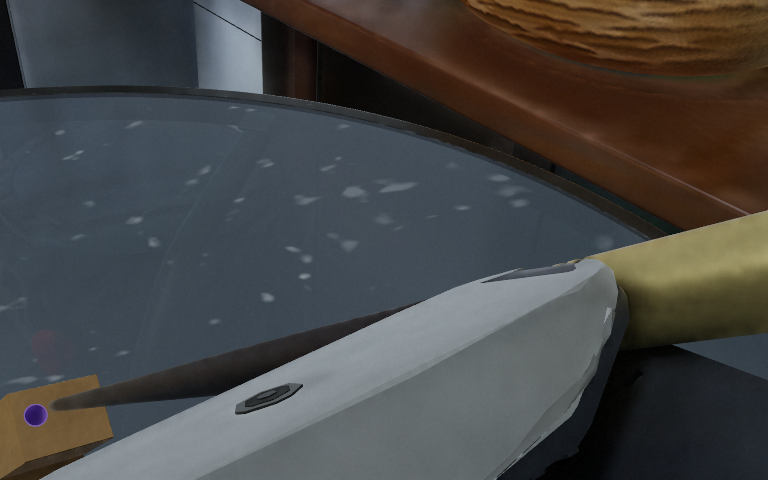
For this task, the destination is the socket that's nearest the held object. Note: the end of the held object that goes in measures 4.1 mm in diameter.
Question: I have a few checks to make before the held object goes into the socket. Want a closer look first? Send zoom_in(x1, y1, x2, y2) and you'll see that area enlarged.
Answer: zoom_in(0, 340, 130, 470)
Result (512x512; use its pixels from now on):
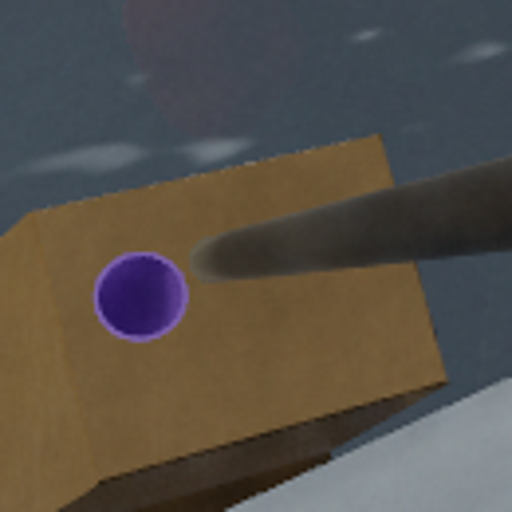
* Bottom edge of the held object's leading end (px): (203, 283)
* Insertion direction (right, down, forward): [-0.63, 0.40, 0.66]
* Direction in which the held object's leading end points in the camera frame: [-0.59, 0.22, 0.78]
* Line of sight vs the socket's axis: 21°
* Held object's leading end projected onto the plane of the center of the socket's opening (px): (110, 334)
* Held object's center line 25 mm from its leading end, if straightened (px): (328, 171)
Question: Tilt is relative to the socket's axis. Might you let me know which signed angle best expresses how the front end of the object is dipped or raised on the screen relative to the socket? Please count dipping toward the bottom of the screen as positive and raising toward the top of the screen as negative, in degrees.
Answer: -12°
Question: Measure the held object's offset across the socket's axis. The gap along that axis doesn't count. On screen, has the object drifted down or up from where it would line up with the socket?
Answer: Down
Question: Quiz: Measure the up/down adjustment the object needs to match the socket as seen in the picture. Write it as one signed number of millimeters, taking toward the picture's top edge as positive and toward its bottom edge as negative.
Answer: +4 mm
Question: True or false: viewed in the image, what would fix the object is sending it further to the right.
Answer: True
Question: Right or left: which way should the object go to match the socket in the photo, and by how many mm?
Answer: Right, 2 mm
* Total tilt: 13°
